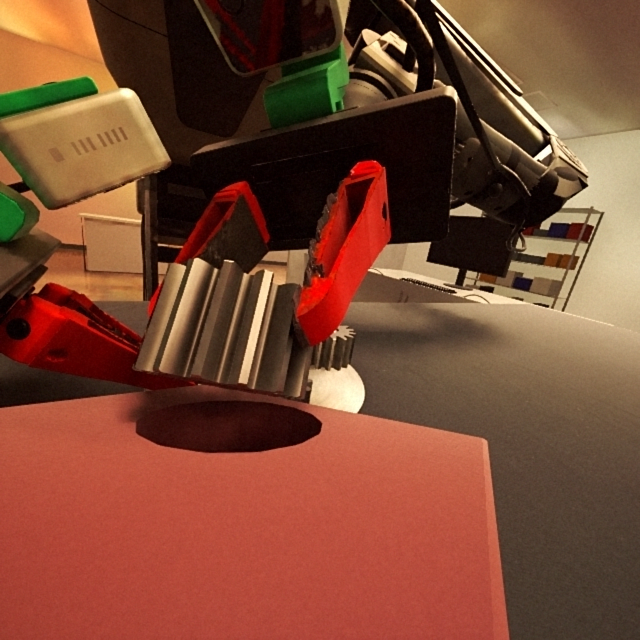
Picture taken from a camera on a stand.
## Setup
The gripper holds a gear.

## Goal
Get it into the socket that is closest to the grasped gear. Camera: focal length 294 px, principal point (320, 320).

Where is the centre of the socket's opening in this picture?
(236, 419)
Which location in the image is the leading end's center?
(223, 386)
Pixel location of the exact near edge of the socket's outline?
(236, 453)
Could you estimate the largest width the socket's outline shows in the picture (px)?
187
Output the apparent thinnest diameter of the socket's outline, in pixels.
52
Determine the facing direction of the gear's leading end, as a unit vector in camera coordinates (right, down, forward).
[-0.16, 0.94, -0.30]
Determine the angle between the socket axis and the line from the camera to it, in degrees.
75
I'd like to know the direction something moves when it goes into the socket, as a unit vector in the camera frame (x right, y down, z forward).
[-0.08, 0.99, -0.07]
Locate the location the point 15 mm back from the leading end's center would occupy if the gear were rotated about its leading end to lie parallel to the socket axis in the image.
(229, 328)
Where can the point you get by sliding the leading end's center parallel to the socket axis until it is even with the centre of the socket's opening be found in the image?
(220, 417)
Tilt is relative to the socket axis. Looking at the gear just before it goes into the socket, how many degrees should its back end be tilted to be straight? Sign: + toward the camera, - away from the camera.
+12°
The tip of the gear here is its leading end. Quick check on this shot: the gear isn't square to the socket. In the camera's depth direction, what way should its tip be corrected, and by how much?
Away from the camera, 12°
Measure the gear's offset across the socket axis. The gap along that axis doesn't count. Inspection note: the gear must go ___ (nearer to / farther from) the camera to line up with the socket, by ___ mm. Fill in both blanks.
Nearer to, 2 mm
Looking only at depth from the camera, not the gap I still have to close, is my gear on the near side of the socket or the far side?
It's on the far side.
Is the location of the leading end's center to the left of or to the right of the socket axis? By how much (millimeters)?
4 mm left
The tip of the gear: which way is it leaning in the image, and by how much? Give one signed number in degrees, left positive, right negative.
8°
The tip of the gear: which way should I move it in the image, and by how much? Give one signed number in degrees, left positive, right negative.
-8°
